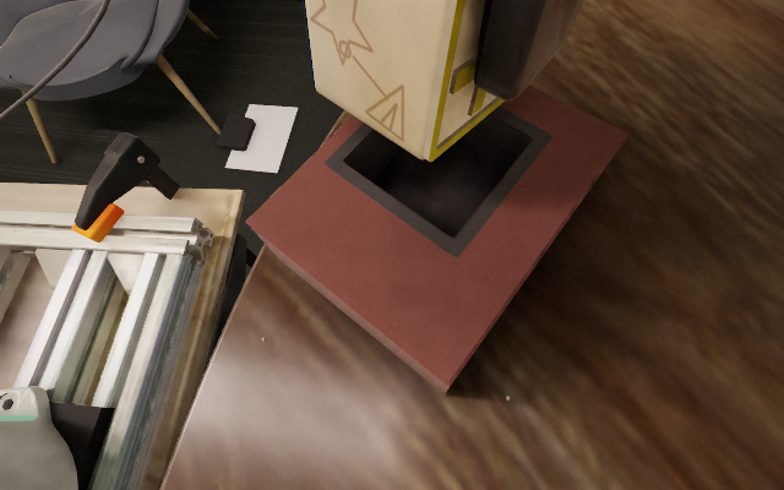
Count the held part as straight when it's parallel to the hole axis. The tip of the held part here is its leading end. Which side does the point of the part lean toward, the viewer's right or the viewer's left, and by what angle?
The viewer's left, 9°
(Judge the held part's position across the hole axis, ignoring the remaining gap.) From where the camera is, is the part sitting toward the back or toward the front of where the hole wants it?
back
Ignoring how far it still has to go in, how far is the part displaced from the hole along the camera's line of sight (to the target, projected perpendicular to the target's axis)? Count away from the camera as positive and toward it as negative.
+6.8 mm
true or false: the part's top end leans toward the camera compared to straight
false
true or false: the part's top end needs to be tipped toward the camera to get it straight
true
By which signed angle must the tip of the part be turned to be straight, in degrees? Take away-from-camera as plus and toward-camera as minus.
+12°
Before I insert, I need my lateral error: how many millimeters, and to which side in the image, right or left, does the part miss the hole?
5.2 mm, left
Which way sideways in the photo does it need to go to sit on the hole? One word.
right
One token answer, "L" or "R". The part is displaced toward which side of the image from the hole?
L
